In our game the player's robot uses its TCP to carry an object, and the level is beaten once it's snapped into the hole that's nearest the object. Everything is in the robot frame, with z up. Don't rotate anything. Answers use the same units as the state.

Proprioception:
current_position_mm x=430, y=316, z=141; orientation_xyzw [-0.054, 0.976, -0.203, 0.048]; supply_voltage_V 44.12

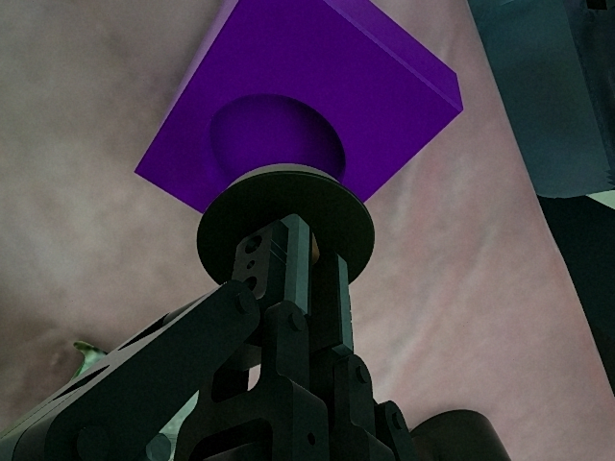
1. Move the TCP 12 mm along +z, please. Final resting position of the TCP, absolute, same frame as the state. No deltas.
x=430, y=316, z=153
